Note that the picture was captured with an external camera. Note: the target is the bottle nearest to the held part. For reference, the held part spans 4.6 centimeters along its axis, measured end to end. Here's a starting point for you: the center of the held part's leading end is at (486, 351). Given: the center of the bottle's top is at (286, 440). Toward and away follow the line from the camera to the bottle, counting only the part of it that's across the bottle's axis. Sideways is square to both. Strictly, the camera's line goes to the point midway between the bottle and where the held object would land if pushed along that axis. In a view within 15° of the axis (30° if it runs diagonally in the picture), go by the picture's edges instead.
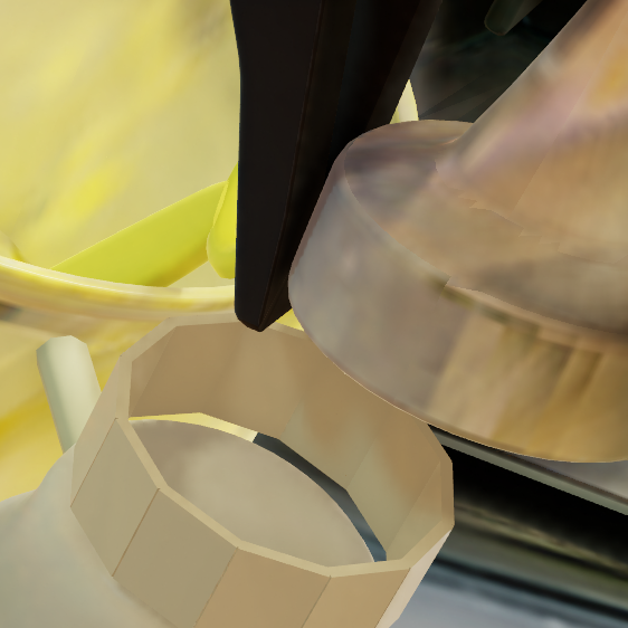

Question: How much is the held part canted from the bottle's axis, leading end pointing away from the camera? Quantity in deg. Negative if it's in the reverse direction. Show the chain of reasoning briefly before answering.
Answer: Leading end at (486, 351)
30 mm back along its center line: (579, 106)
If it were straight, that would be at (611, 137)
The difference has a component of 15.8 px away from the camera
At about 5.24 px/mm, that's 15.8 / 5.24 = 3.0 mm
Its top leans asin(3.0 / 30) = 6° that way, so its leading end points toward the camera
Answer: -6
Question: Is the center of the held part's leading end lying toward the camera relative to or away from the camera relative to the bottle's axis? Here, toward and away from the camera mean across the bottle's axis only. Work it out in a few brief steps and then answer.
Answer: Leading end at (486, 351), bottle at (286, 440)
Gap along the axis ≈ 14.6 mm
Pushed straight on, it lands at (429, 448)
Its miss has a component of 63.6 px away from the camera
Scale that way ≈ 5.68 px/mm
Offset = 63.6 / 5.68 = 11.2 mm
Answer: away
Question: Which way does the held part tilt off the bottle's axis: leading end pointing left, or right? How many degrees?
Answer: right, 8 deg
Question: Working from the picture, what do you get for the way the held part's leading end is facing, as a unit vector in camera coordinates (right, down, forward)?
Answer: [-0.23, 0.81, 0.53]
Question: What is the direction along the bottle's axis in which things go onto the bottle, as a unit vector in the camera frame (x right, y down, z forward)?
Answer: [-0.32, 0.70, 0.64]
